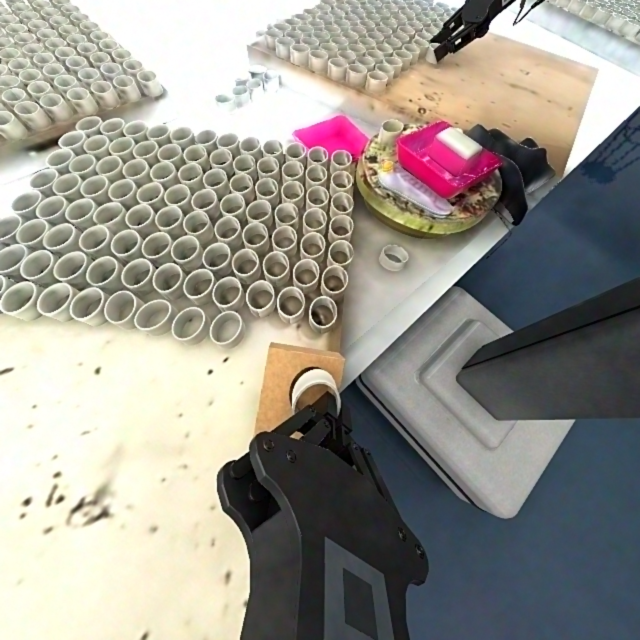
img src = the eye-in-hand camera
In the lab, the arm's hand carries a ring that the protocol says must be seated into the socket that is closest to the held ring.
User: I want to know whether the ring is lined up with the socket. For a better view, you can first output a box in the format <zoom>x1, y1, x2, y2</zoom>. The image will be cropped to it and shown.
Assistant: <zoom>240, 330, 360, 450</zoom>
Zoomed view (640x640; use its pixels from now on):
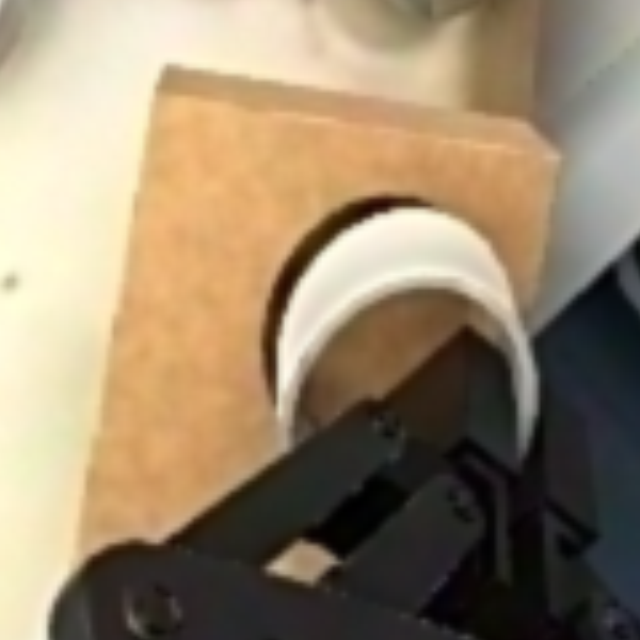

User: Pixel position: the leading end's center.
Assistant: [395, 340]

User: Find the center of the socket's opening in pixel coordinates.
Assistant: [374, 327]

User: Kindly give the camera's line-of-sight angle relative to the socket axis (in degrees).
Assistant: 20°

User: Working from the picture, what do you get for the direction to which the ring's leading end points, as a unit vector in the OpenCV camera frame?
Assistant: [-0.10, -0.20, 0.97]

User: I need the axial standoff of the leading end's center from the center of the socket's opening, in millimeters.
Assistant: 12.4 mm

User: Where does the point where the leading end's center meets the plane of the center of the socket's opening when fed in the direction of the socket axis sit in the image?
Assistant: [384, 307]

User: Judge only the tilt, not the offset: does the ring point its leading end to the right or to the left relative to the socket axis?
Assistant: right

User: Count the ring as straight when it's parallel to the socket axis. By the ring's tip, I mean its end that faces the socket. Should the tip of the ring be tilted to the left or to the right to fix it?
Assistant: The tip should be tilted to the left.

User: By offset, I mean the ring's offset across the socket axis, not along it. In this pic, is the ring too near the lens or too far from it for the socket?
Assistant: Too near

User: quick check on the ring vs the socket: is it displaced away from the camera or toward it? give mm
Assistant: toward the camera, 2.2 mm

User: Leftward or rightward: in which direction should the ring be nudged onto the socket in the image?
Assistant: Leftward

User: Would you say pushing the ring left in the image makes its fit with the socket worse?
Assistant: No

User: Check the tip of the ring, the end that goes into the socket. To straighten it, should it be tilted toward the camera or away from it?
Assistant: Away from it

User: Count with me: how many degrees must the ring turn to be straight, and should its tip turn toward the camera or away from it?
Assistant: 8 degrees, away from the camera.
